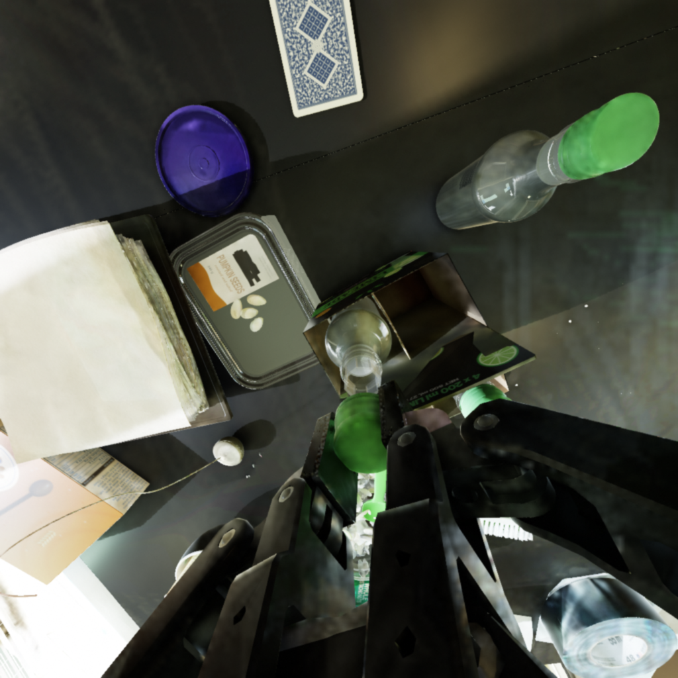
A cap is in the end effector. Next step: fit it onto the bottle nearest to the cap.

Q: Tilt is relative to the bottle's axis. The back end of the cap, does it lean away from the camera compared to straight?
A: Yes
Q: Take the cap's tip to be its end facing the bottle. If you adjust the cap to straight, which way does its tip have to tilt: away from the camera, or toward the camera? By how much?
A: Away from the camera, 4 degrees
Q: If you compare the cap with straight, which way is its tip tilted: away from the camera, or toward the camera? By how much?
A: Toward the camera, 4 degrees
